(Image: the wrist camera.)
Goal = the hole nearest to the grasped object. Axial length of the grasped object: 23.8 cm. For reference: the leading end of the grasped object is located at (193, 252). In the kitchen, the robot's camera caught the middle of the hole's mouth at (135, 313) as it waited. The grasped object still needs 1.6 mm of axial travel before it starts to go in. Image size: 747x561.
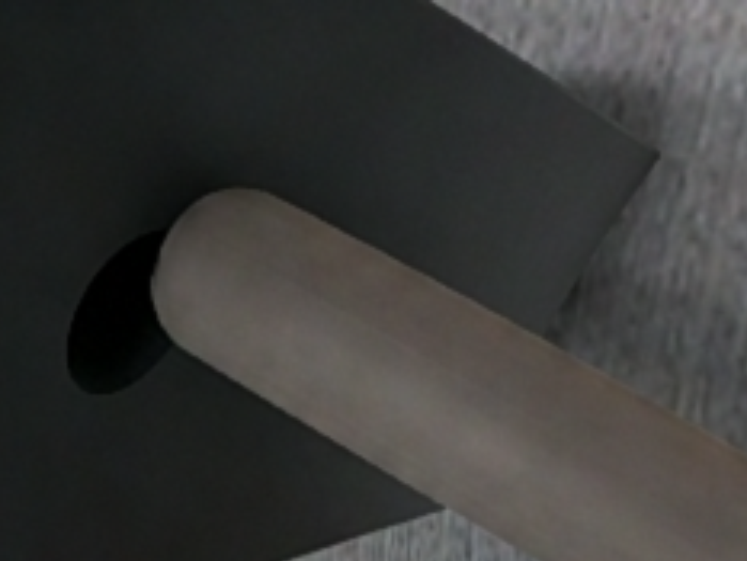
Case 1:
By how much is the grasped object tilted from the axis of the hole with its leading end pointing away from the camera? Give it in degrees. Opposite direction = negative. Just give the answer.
2
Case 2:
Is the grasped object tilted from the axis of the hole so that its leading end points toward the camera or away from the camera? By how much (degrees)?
away, 2 degrees
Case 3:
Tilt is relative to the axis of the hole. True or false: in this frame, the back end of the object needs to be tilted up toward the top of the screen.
False
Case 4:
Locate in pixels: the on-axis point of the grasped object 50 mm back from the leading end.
(638, 490)
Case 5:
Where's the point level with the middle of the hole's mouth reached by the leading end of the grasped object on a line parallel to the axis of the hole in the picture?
(183, 245)
